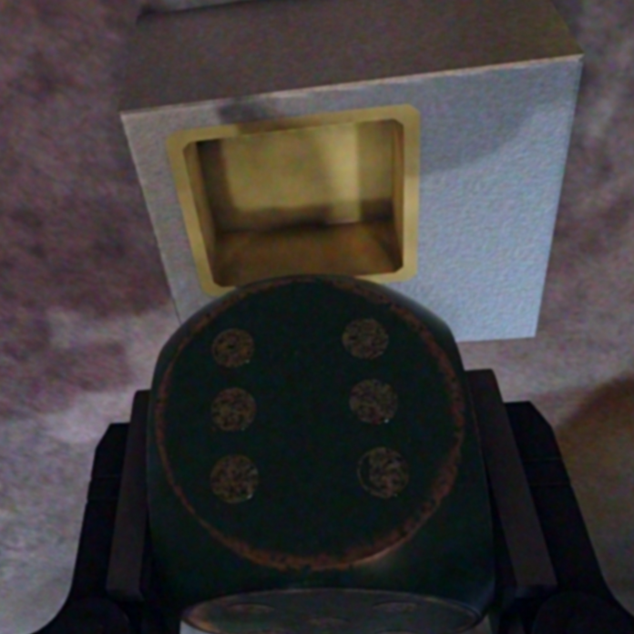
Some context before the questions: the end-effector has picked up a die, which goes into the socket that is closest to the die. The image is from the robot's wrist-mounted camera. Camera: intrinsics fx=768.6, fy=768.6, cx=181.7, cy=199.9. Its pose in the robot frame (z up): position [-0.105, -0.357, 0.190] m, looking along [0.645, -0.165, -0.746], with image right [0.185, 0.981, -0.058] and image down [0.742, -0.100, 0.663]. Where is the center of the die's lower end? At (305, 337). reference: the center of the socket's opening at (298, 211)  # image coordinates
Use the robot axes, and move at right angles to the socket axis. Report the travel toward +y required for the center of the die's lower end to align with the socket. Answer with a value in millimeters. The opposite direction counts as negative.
0.4

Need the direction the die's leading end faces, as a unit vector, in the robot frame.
[-0.17, 0.01, -0.99]

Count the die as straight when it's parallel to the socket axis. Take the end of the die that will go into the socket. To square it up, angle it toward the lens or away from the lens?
Away from the lens

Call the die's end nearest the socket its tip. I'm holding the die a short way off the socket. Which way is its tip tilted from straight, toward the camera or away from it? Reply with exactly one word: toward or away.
toward

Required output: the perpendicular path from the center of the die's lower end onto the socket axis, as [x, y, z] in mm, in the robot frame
[10.9, 0.4, 0.0]

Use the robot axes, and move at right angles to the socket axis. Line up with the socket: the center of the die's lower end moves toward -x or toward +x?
+x

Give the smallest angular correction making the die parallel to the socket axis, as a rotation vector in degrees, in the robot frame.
[0, -10, 0]

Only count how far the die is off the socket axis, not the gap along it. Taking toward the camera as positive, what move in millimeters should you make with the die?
-10.9 mm

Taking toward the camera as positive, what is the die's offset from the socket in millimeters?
10.9 mm
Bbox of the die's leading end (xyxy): [181, 268, 434, 391]
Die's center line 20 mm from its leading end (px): (313, 437)
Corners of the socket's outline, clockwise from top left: (179, 142), (404, 116), (403, 272), (214, 288)
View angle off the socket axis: 43°
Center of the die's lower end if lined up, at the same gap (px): (312, 370)
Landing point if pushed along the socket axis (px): (293, 178)
